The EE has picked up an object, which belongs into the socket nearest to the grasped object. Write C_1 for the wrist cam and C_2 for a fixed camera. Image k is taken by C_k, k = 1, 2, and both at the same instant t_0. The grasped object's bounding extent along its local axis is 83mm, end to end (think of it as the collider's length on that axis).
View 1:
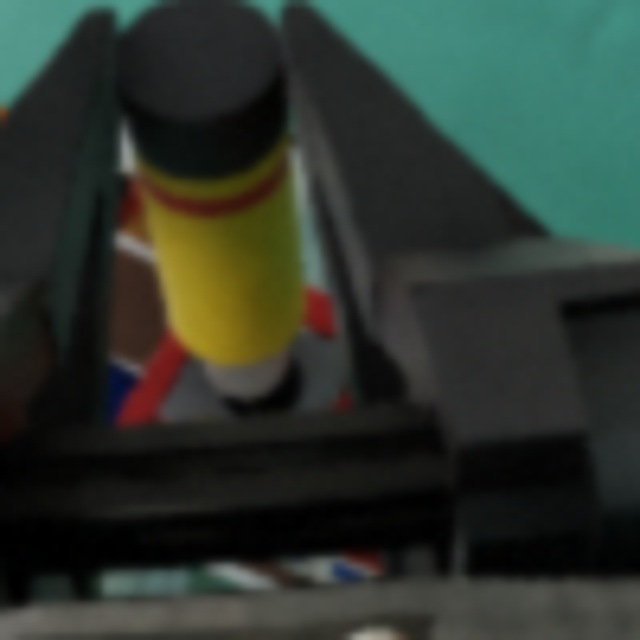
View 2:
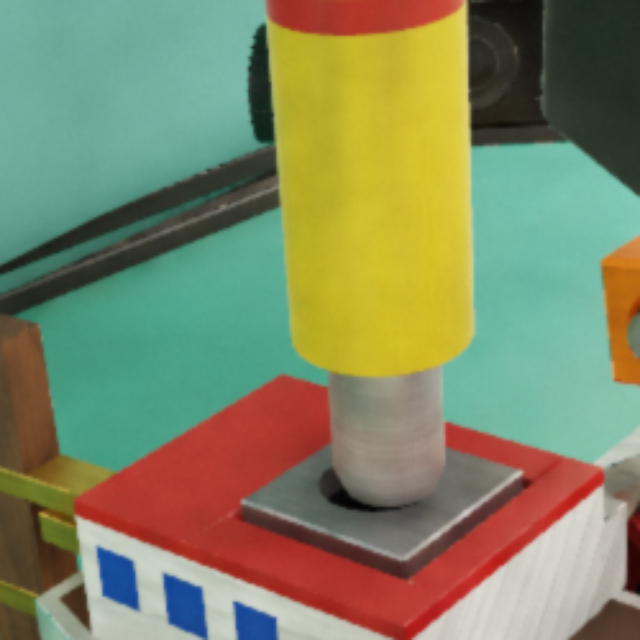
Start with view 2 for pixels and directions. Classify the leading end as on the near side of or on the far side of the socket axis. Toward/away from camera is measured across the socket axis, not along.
Near side

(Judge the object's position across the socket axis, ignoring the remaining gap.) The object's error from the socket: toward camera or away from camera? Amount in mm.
Toward camera, 2.4 mm.

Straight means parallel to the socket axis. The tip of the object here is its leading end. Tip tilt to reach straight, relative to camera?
3° toward the camera.

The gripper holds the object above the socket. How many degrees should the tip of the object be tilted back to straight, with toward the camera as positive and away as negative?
+3°
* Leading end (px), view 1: (247, 370)
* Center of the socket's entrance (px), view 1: (261, 383)
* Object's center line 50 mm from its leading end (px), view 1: (220, 202)
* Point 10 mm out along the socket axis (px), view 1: (257, 357)
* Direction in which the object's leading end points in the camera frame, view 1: [0.05, 0.67, 0.74]
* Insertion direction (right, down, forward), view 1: [0.04, 0.63, 0.77]
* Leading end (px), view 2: (390, 482)
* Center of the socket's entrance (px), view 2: (375, 482)
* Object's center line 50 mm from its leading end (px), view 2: (370, 107)
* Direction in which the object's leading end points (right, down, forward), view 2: [0.09, 0.87, 0.48]
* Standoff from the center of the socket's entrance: 1.3 mm
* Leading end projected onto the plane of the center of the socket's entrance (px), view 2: (390, 491)
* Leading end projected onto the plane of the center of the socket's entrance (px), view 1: (248, 373)

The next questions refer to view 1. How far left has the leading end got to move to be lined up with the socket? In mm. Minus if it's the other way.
-2.0

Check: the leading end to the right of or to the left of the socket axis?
Left
